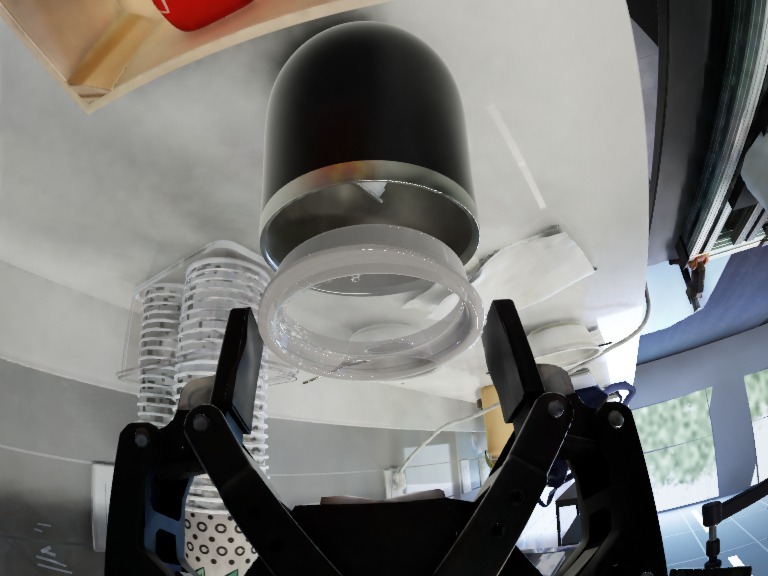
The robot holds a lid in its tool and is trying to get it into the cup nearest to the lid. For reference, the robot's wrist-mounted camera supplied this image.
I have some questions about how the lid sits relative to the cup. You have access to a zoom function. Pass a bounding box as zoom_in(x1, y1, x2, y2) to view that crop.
zoom_in(130, 150, 530, 550)
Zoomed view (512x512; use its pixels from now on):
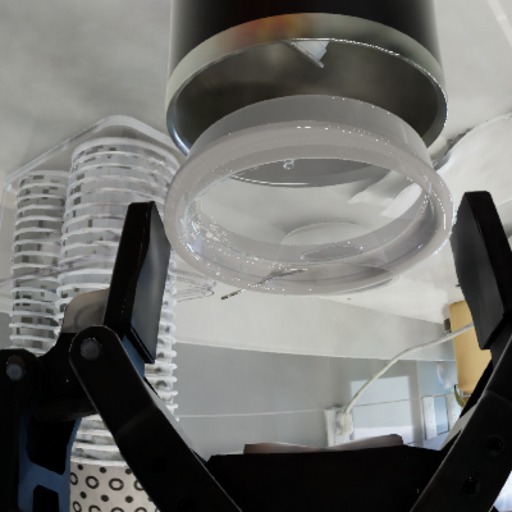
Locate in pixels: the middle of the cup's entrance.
(307, 130)
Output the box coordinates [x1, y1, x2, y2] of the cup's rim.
[171, 43, 439, 185]
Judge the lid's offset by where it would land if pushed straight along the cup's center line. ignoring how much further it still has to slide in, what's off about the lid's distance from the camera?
it's too far
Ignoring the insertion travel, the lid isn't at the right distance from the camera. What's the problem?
It's too far from the camera.
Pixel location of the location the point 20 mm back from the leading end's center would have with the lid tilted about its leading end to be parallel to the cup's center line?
(312, 251)
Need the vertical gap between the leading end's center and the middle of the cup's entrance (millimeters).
11 mm
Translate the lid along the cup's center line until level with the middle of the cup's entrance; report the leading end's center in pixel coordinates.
(307, 150)
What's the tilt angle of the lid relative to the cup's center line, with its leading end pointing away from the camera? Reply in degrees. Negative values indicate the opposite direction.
12
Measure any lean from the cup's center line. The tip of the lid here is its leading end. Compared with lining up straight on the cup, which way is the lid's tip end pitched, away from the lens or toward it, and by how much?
Away from the lens, 12°
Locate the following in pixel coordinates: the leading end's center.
(309, 184)
